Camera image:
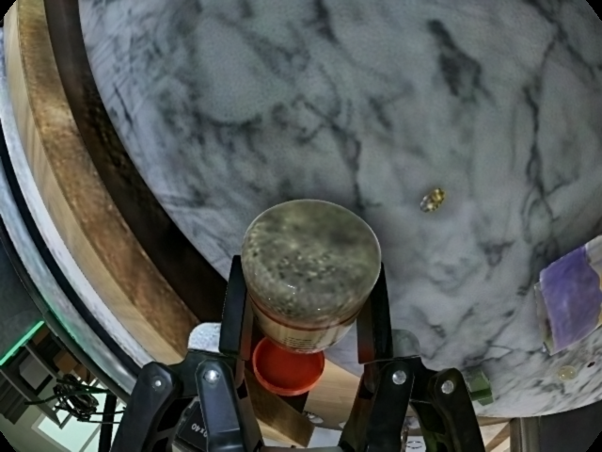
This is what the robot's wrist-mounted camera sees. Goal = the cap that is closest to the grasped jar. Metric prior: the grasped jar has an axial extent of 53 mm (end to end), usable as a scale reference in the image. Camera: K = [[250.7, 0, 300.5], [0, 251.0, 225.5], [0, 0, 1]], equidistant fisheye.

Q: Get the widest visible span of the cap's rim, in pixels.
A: 68

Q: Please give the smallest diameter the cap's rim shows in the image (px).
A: 57

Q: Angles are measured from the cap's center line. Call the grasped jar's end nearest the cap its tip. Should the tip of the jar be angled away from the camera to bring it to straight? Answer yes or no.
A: no

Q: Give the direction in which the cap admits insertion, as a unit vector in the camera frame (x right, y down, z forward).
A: [-0.06, 0.84, 0.53]

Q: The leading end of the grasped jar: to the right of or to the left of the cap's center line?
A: Right

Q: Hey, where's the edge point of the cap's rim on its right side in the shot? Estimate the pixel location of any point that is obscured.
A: (322, 361)

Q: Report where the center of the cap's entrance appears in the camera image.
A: (288, 358)

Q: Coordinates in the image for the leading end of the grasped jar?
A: (302, 314)

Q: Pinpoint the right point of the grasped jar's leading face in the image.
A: (344, 317)

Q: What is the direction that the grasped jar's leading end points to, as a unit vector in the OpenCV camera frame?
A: [-0.06, 0.71, 0.70]

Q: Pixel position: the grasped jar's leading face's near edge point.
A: (299, 354)

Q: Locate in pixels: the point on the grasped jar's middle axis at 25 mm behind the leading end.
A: (306, 287)

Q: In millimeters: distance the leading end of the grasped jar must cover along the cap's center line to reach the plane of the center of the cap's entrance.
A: 43.5 mm
